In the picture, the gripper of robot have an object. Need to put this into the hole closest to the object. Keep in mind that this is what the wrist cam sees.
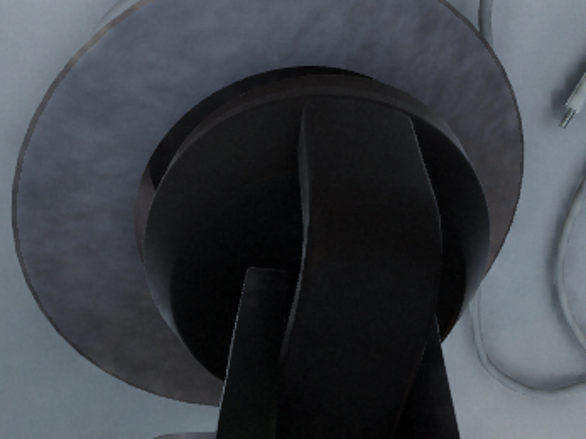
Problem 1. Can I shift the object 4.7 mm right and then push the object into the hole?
Not yet. That move goes the wrong way. Swing the object's back end 9° right, pivoting on its leading end. Move the object 4.7 mm left. Then slide it straight in.
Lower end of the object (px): [320, 219]
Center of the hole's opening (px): [298, 208]
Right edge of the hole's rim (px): [439, 161]
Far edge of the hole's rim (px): [331, 322]
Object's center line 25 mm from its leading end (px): [323, 296]
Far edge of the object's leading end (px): [353, 339]
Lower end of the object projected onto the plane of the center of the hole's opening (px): [315, 202]
